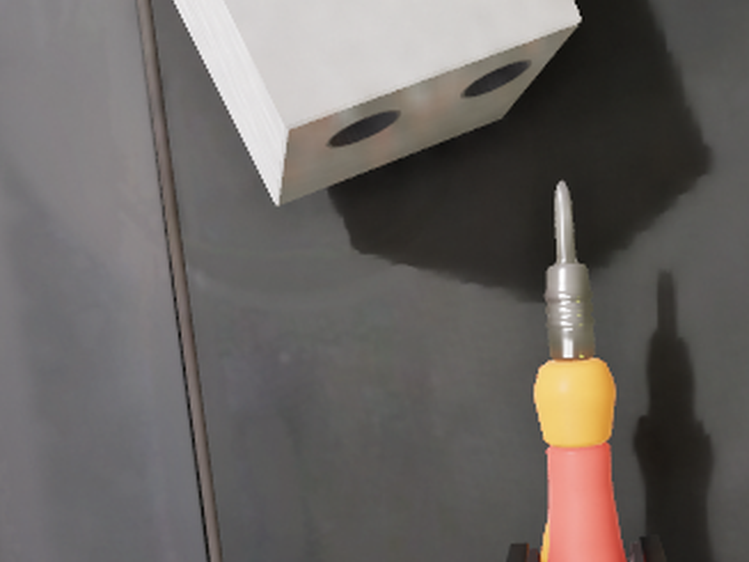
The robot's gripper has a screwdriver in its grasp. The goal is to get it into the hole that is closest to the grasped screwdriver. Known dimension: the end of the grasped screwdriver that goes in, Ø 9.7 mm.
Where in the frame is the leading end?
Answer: (561, 181)
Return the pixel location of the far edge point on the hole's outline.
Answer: (499, 86)
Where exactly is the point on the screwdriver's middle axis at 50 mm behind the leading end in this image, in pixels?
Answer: (577, 432)
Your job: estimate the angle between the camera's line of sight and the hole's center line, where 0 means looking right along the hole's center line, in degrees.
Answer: 78 deg
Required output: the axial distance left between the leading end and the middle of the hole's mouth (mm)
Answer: 22 mm
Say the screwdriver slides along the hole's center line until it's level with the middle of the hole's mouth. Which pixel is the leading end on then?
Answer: (514, 70)
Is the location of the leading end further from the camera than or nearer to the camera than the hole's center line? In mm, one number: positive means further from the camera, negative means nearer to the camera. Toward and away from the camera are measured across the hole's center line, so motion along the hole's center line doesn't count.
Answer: 0
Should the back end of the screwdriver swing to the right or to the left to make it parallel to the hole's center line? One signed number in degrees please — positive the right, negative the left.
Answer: 20
